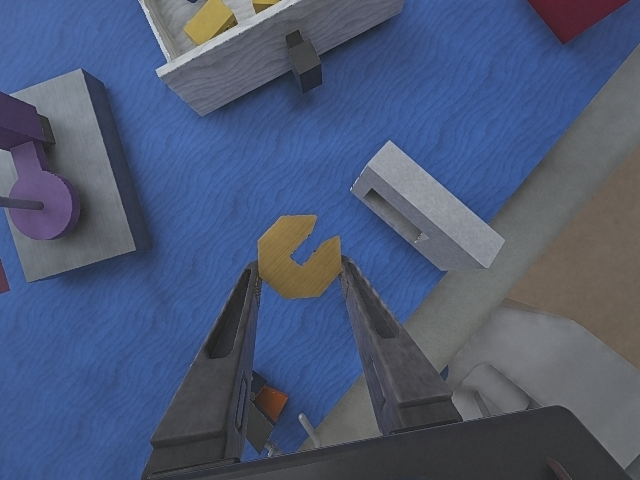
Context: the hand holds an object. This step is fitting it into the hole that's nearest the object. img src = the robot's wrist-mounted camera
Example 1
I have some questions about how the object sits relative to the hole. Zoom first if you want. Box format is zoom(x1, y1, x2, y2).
zoom(200, 80, 460, 340)
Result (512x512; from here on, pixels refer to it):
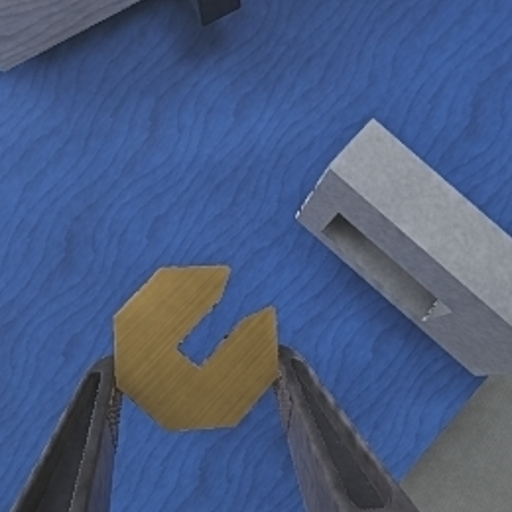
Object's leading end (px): [247, 290]
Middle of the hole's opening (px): [382, 269]
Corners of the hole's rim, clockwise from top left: [338, 212], [453, 312], [422, 320], [321, 231]
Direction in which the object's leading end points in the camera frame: [0.66, -0.74, 0.14]

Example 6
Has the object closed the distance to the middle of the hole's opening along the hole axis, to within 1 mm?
No
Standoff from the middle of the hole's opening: 0.0352 m
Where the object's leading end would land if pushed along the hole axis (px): [319, 211]
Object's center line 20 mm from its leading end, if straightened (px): [202, 340]

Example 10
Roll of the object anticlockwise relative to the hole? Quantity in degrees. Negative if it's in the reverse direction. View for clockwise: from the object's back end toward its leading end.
-3

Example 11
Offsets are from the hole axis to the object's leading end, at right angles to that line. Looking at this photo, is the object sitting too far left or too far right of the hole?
It's sitting too far left.

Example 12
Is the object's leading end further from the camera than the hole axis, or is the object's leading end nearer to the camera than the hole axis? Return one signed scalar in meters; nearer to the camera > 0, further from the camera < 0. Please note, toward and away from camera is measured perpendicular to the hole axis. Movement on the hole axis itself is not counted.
0.0035

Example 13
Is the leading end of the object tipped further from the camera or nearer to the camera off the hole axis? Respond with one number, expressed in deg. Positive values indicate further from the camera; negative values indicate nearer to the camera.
-5

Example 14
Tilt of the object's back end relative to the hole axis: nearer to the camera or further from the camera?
Further
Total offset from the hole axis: 0.0272 m
